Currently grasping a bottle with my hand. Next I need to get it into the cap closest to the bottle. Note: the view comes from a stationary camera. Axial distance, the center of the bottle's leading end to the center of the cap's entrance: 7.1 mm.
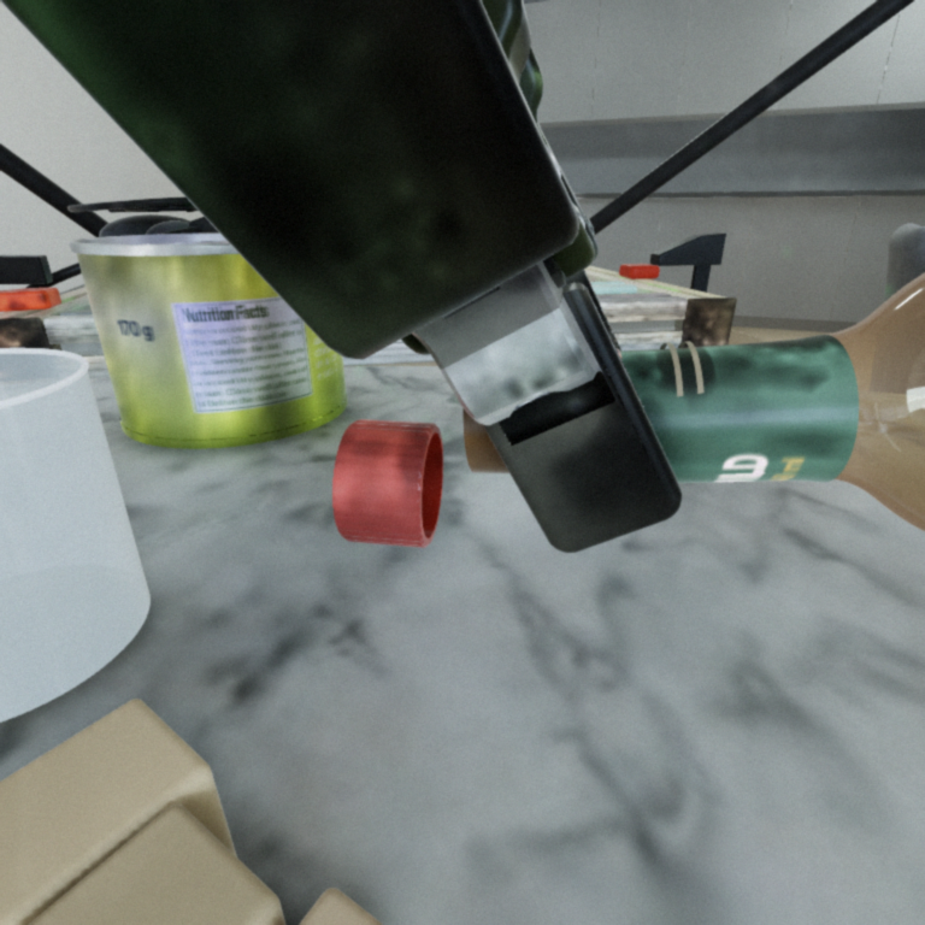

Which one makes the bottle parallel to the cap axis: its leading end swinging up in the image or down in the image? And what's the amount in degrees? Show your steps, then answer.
Leading end at [471, 422]
50 mm back along its center line: [763, 410]
If it were straight, that would be at [758, 436]
The difference has a component of 25.2 px up in the image
At about 5.86 px/mm, that's 25.2 / 5.86 = 4.3 mm
Its rear end leans asin(4.3 / 50) = 5° that way, so its leading end points down in the image
Answer: 5° up

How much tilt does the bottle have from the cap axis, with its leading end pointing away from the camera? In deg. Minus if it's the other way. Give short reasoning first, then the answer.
If it were straight, the bottle would be seen about 83° from end-on
It's seen about 80° from end-on
Its rear end leans 83 - 80 = 3° closer to the camera, so its leading end points farther from the camera
Answer: 3
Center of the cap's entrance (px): [432, 485]
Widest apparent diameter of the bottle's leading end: 103 px
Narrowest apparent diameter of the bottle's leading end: 17 px
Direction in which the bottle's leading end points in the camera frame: [-0.98, 0.03, 0.18]
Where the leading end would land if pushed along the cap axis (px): [434, 420]
